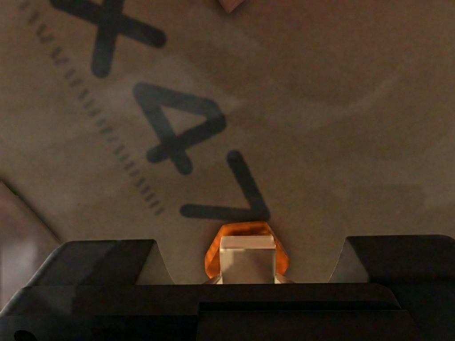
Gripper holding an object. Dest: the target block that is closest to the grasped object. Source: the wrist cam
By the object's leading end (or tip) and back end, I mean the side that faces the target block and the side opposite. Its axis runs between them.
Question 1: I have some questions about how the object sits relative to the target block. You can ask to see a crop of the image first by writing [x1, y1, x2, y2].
[150, 191, 300, 341]
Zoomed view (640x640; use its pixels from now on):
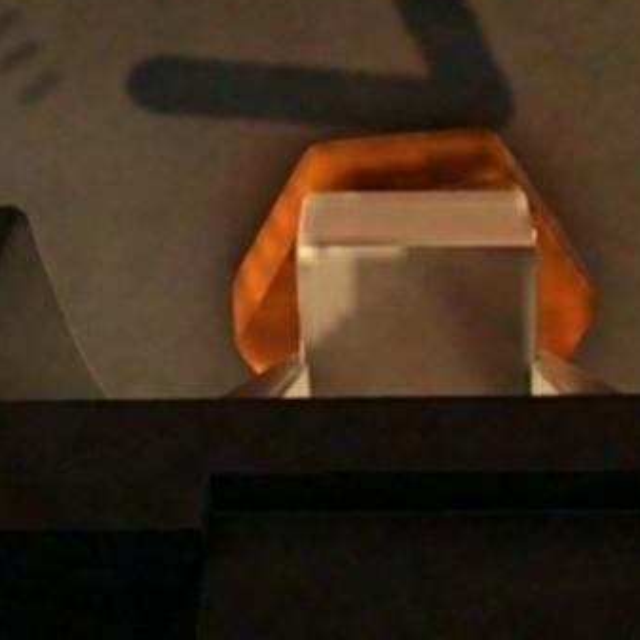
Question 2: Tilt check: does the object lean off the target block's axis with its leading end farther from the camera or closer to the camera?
Farther
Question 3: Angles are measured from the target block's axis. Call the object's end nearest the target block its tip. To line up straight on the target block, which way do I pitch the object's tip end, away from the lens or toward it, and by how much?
Toward the lens, 8°
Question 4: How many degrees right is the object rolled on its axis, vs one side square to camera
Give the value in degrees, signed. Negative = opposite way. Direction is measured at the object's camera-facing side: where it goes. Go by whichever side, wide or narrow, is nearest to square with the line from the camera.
+1
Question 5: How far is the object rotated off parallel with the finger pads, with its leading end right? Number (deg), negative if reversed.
0
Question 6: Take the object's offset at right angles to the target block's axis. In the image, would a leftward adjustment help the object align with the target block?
No
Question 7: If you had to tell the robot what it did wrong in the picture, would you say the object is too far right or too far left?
I'd say it's too far left.
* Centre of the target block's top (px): (421, 327)
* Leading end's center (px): (418, 382)
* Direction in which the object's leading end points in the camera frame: [0.05, -0.23, 0.97]
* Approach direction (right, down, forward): [-0.11, -0.34, 0.94]
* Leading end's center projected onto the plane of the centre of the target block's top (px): (405, 328)
